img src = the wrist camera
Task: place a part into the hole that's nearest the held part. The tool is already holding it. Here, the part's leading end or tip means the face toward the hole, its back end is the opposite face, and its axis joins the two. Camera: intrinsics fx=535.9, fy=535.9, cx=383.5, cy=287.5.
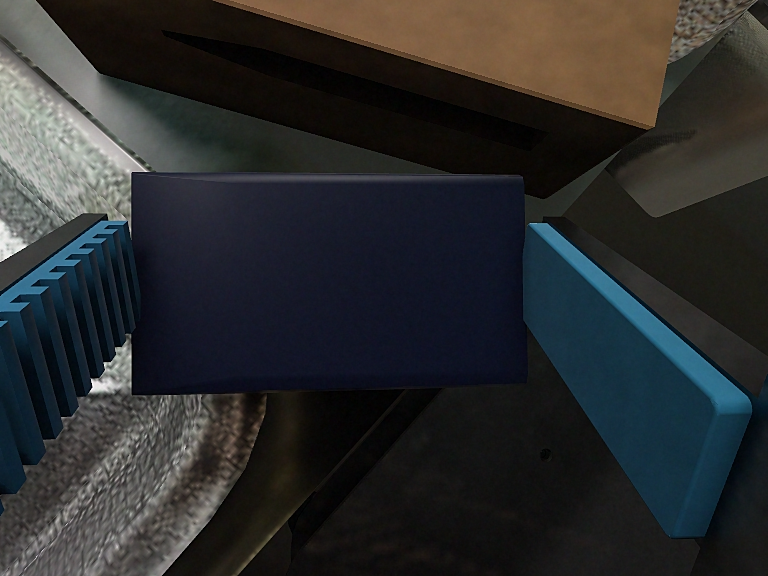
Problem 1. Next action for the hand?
Tilt the part's back end 16 degrees to the left and 3 degrees nearer to the camera, pivoting on its leading end. Then slide it straight in.
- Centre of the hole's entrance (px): [355, 89]
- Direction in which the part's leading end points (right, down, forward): [-0.01, -1.00, 0.02]
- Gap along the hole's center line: 15.9 mm
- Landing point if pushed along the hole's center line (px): [355, 86]
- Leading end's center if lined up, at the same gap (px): [331, 175]
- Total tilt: 16 degrees
